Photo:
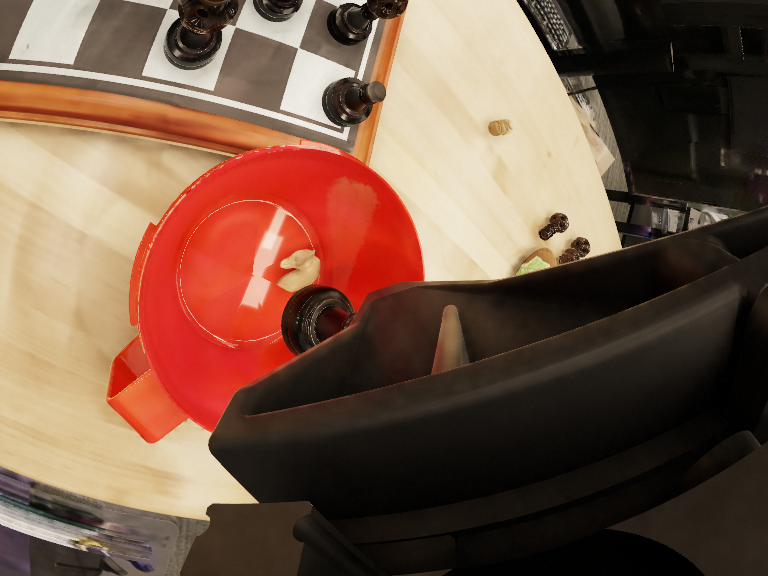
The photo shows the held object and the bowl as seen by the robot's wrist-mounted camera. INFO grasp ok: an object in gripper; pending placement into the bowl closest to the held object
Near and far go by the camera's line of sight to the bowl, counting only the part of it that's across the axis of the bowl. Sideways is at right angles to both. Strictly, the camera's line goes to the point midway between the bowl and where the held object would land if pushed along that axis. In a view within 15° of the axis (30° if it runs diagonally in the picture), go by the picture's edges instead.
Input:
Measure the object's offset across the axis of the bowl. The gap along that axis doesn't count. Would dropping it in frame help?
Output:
No

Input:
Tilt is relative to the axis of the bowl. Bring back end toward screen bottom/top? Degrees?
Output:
Toward screen bottom, 13°

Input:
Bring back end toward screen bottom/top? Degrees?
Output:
Toward screen bottom, 13°
